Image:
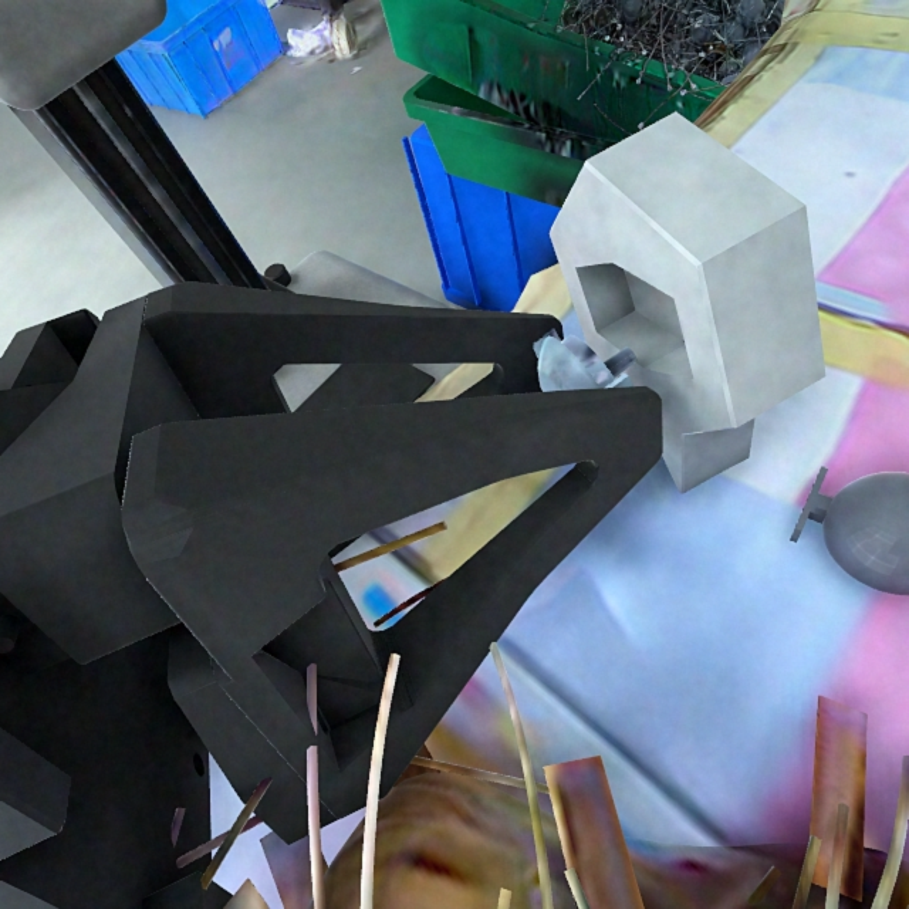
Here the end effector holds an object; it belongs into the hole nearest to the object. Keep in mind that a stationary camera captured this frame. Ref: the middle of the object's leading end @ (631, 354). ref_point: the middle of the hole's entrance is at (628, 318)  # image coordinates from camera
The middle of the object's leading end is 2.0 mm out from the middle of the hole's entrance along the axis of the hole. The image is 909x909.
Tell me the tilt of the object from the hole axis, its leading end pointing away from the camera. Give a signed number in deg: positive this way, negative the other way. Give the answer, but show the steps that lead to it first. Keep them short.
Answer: Leading end at (631, 354)
10 mm back along its center line: (589, 385)
If it were straight, that would be at (587, 379)
The difference has a component of 1.7 px away from the camera
At about 1.58 px/mm, that's 1.7 / 1.58 = 1.1 mm
Its tail end leans asin(1.1 / 10) = 6° that way, so its leading end points toward the camera
Answer: -6

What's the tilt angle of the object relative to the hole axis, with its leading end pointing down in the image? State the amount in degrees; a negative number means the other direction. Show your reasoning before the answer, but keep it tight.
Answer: Leading end at (631, 354)
10 mm back along its center line: (589, 385)
If it were straight, that would be at (587, 379)
The difference has a component of 6.3 px down in the image
At about 5.19 px/mm, that's 6.3 / 5.19 = 1.2 mm
Its tail end leans asin(1.2 / 10) = 7° that way, so its leading end points up in the image
Answer: -7

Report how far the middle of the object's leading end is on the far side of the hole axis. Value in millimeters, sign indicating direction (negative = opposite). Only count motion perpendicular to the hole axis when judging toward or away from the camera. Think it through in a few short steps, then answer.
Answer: Leading end at (631, 354), hole at (628, 318)
Gap along the axis ≈ 2.0 mm
Pushed straight in, it lands at (640, 349)
Its miss has a component of 4.7 px away from the camera
Scale that way ≈ 2.15 px/mm
Offset = 4.7 / 2.15 = 2.2 mm
Answer: 2.2

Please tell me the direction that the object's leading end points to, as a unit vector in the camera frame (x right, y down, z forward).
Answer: [0.80, -0.59, -0.06]
